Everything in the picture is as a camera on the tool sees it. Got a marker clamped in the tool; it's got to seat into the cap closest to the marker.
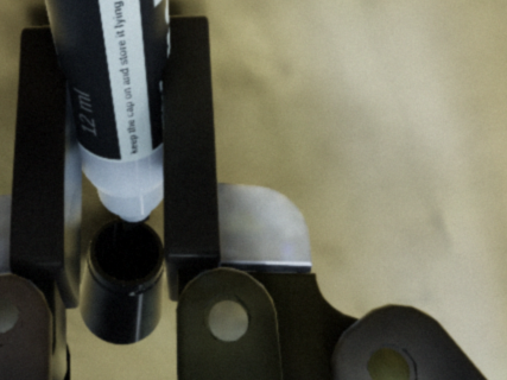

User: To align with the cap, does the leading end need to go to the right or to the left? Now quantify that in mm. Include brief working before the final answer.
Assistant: Leading end at [131, 226], cap at [126, 250]
Gap along the axis ≈ 14.5 mm
Pushed straight in, it lands at [127, 264]
Its miss has a component of 2.2 px to the right
Scale that way ≈ 5.0 px/mm
Offset = 2.2 / 5.0 = 0.4 mm
So: 0.4 mm left
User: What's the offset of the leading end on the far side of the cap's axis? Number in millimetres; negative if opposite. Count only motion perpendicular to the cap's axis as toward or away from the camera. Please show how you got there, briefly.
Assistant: Leading end at [131, 226], cap at [126, 250]
Gap along the axis ≈ 14.5 mm
Pushed straight in, it lands at [127, 264]
Its miss has a component of 14.2 px nearer to the camera
Scale that way ≈ 4.6 px/mm
Offset = 14.2 / 4.6 = 3.1 mm
So: -3.1
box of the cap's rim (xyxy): [94, 221, 158, 280]
